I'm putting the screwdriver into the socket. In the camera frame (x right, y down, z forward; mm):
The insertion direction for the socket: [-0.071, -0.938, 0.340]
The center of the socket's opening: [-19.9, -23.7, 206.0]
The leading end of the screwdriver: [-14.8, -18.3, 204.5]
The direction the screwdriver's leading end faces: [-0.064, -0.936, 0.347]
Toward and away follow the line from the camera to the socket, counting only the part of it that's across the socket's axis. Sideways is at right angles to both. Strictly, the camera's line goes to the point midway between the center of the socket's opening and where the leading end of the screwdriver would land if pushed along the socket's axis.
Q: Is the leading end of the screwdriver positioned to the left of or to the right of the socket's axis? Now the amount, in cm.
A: Right, 0.5 cm
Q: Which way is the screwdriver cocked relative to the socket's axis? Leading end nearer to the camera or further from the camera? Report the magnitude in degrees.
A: 0 degrees
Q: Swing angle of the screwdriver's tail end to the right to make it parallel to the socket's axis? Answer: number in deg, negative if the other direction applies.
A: 0
